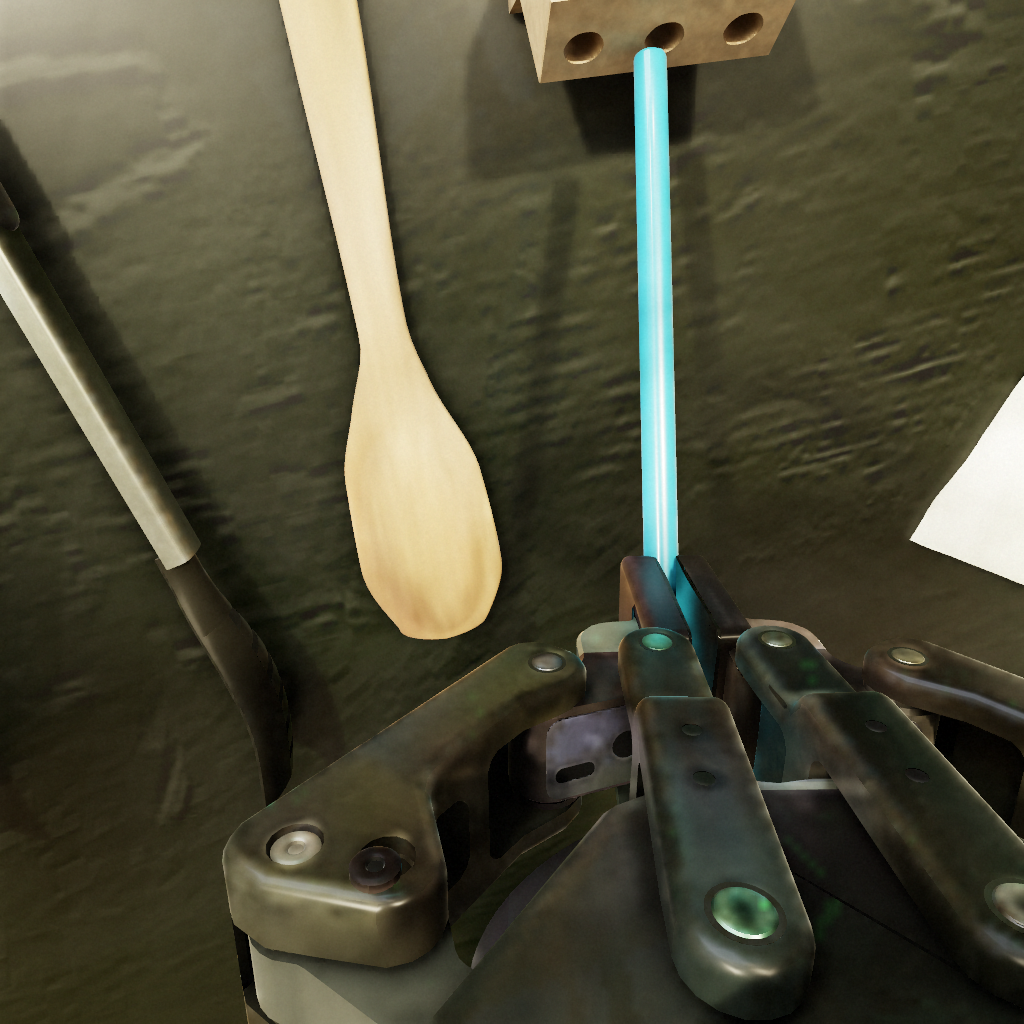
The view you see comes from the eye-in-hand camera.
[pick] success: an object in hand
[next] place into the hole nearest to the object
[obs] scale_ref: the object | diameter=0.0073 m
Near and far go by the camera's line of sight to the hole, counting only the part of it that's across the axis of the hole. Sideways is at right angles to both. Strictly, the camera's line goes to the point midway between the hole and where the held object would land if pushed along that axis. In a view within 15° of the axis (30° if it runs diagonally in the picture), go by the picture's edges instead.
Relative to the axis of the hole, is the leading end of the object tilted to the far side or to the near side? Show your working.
If it were straight, the object would be seen about 53° from end-on
It's seen about 57° from end-on
Its rear end leans 57 - 53 = 4° to the far side, so its leading end points to the near side
So: Near side

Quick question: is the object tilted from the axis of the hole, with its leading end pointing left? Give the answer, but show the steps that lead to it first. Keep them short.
Leading end at (650, 55)
50 mm back along its center line: (654, 274)
If it were straight, that would be at (703, 258)
The difference has a component of 51.4 px left
At about 4.85 px/mm, that's 51.4 / 4.85 = 10.6 mm
Its rear end leans asin(10.6 / 50) = 12° that way, so its leading end points right
So: No

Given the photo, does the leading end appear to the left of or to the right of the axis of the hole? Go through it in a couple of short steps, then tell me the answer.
Leading end at (650, 55), hole at (664, 38)
Gap along the axis ≈ 2.9 mm
Pushed straight in, it lands at (647, 43)
Its miss has a component of 18.1 px left
Scale that way ≈ 4.78 px/mm
Offset = 18.1 / 4.78 = 3.8 mm
So: Left

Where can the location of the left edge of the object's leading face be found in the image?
(633, 58)

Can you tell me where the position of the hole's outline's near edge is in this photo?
(660, 24)

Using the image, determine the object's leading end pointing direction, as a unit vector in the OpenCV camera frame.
[-0.01, -1.00, 0.07]
